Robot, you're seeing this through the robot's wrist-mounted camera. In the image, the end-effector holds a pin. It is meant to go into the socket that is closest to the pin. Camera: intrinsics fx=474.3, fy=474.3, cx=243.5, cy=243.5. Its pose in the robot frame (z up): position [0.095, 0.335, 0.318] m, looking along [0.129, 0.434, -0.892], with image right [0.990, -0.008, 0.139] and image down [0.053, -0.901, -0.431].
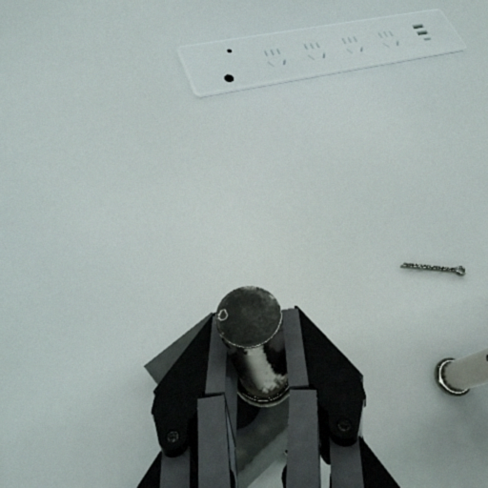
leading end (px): (264, 375)
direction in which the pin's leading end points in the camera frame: [0.11, 0.51, 0.85]
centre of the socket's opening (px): (232, 400)
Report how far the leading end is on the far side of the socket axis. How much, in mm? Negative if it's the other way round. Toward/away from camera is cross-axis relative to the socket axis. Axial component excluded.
-6.2
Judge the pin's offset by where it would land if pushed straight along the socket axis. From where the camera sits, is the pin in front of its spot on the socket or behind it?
in front
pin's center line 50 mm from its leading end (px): (252, 332)
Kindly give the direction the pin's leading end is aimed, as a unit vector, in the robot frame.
[0.25, -0.09, -0.97]
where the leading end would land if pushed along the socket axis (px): (270, 399)
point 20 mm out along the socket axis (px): (226, 386)
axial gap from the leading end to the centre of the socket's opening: 33.4 mm
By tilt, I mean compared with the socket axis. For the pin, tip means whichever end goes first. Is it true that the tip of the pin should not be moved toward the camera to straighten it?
No
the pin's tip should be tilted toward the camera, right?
yes
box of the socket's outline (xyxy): [204, 372, 261, 430]
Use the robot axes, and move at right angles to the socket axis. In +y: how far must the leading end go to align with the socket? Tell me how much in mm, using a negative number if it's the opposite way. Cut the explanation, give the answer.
0.2
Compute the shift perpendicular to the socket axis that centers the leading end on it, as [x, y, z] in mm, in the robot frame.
[-17.1, 0.2, -4.6]
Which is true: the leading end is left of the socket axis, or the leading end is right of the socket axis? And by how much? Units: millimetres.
right, 16.6 mm
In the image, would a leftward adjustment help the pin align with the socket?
Yes
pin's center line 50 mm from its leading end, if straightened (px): (251, 322)
